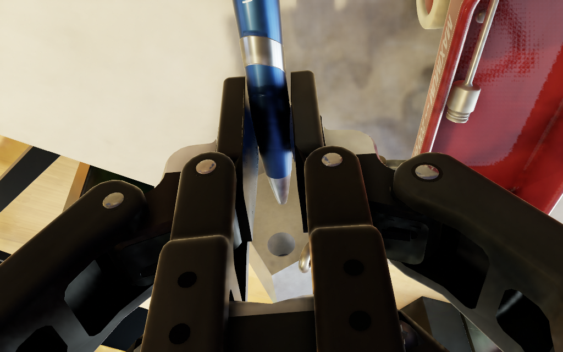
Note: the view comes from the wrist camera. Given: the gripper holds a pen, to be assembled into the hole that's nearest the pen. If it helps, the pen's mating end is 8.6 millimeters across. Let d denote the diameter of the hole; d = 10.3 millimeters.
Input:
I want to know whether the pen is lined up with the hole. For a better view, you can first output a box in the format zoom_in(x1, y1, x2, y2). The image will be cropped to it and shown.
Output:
zoom_in(200, 140, 350, 290)
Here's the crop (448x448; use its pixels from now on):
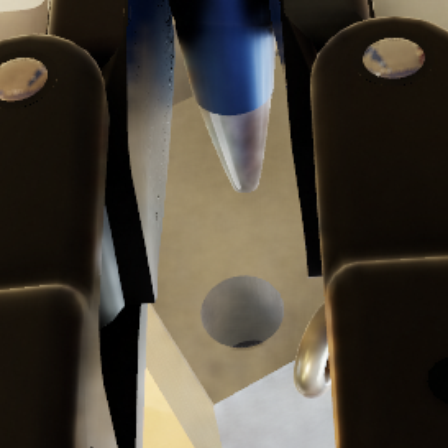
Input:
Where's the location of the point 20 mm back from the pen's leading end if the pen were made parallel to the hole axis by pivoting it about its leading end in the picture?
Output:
(229, 66)
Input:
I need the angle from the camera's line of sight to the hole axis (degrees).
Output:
32 deg
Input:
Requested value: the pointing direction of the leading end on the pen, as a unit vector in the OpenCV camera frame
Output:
[0.09, 0.72, 0.69]
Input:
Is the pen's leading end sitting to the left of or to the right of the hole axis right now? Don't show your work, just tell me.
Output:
Right
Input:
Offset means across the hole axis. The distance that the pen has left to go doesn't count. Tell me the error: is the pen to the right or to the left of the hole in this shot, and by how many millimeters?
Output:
To the right, 2.6 millimeters
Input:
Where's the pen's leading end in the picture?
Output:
(245, 185)
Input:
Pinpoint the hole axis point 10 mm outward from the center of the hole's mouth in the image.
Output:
(234, 265)
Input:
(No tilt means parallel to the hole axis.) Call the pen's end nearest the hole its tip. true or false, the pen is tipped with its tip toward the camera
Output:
true
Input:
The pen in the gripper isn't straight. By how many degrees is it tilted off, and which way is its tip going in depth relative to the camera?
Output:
6°, tip toward the camera
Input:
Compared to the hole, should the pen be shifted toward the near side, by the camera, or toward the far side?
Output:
Toward the near side, 3.5 mm.
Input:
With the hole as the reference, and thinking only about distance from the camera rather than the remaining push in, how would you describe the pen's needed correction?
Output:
Closer to the camera
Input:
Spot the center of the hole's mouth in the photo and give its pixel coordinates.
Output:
(242, 311)
